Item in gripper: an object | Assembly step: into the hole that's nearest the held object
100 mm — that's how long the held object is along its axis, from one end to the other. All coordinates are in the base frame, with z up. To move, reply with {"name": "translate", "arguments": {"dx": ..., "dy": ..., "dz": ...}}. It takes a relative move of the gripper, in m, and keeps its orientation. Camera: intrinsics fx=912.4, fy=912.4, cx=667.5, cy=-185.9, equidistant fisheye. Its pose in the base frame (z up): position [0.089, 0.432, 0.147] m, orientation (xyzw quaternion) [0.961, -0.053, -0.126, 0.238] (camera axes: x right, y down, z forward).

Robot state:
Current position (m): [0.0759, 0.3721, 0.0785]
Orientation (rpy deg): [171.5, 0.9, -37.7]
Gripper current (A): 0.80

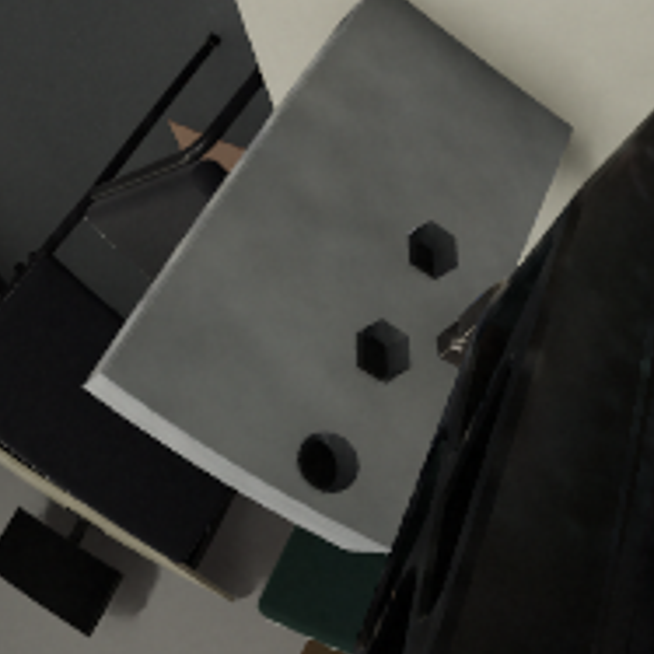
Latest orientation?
[171.5, 0.9, -37.7]

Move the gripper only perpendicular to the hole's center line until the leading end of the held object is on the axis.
{"name": "translate", "arguments": {"dx": -0.0011, "dy": 0.0014, "dz": -0.0046}}
